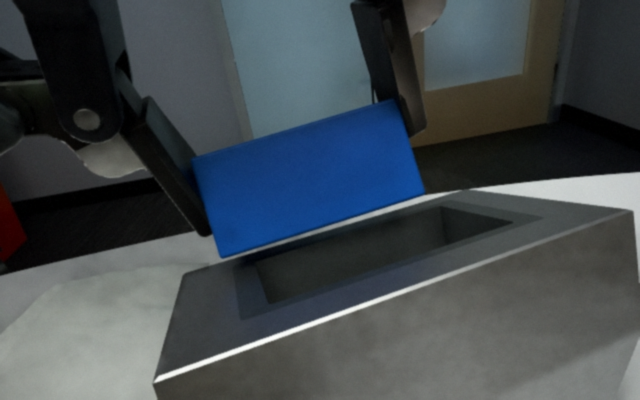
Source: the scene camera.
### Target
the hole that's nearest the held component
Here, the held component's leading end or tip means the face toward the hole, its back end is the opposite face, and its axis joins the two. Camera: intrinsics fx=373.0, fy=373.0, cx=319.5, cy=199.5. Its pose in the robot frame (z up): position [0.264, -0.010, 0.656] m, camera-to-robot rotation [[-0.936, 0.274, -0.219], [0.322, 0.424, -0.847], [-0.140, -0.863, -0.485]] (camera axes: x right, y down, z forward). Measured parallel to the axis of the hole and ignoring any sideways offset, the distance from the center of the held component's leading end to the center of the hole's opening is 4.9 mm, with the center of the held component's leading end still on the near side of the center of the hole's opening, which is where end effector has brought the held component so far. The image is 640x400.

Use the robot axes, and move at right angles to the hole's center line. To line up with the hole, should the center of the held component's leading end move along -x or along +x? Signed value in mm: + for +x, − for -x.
-8.8
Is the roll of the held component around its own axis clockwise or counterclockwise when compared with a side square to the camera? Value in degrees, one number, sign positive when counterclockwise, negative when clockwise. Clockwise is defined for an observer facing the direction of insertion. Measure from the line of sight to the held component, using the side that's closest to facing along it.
3
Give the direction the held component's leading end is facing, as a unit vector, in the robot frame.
[-0.02, 0.50, -0.87]
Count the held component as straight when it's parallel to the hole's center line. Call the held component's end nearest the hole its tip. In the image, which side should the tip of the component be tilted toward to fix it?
Left
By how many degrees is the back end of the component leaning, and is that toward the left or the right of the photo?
5°, toward the left.
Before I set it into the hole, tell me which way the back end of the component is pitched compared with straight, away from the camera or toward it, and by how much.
Away from the camera by 10°
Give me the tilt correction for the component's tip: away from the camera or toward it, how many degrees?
Away from the camera, 10°
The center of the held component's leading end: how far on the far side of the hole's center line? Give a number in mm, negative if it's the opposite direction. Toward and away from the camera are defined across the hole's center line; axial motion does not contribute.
14.5
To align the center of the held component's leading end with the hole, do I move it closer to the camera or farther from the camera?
closer
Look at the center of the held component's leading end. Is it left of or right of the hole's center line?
left
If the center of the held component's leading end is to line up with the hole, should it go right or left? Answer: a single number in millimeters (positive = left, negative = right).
-13.3
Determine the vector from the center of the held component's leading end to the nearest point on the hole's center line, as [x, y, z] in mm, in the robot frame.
[-8.8, 16.6, 5.7]
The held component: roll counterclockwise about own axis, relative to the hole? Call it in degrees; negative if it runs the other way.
-10
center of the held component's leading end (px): (322, 224)
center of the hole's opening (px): (373, 244)
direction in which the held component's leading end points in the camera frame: [0.30, 0.95, 0.00]
